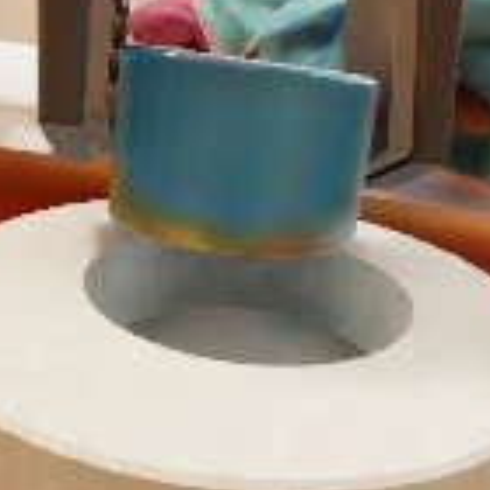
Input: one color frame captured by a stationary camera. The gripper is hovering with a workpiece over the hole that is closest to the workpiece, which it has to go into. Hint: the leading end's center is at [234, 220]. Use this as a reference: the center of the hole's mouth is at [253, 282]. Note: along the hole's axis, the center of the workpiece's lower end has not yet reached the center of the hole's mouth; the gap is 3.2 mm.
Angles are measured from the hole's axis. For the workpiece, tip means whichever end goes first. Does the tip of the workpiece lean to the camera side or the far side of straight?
It leans to the camera side, by 4°.
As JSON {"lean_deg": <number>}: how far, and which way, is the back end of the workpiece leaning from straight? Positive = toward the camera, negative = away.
{"lean_deg": -4}
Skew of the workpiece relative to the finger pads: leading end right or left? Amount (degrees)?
0°
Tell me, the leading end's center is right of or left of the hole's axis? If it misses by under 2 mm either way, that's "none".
left
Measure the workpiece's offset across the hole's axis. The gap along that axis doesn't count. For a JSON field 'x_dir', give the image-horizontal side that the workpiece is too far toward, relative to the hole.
left
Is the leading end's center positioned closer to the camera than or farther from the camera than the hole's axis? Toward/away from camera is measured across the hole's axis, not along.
farther
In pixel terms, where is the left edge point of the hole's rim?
[87, 265]
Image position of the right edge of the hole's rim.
[411, 299]
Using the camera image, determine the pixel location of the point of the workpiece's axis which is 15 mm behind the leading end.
[246, 105]
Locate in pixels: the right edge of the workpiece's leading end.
[354, 235]
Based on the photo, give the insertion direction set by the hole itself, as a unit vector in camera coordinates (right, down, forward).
[-0.13, 0.93, 0.35]
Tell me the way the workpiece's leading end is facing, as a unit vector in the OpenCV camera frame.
[-0.13, 0.95, 0.28]
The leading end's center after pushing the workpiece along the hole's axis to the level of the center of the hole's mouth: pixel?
[231, 243]
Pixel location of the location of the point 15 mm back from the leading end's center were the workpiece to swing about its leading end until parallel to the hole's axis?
[245, 106]
